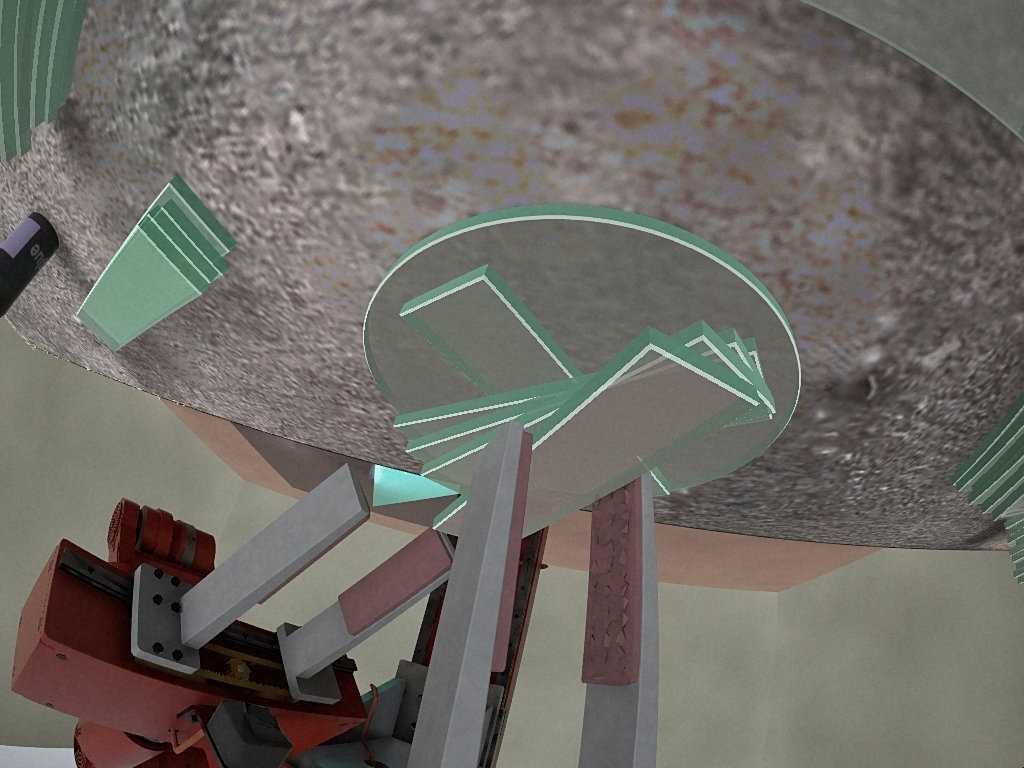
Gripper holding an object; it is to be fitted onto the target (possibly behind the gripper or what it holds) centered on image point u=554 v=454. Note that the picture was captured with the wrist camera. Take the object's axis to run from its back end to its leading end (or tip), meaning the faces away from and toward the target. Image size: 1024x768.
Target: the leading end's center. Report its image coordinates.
(548, 476)

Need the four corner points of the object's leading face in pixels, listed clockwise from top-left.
(434, 518), (648, 325), (755, 386), (504, 538)

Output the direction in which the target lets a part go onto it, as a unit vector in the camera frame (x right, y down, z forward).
[0.21, -0.80, 0.56]

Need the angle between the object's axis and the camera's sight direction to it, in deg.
63.8 degrees

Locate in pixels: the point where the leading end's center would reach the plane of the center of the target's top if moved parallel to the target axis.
(552, 453)

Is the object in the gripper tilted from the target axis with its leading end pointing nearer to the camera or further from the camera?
Further

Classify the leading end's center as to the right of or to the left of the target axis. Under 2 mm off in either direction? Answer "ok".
ok

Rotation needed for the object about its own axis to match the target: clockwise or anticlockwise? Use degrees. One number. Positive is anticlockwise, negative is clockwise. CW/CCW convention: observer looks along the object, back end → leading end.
-10.6

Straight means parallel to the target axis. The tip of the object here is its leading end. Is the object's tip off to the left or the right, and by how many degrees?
The left, 4.7°
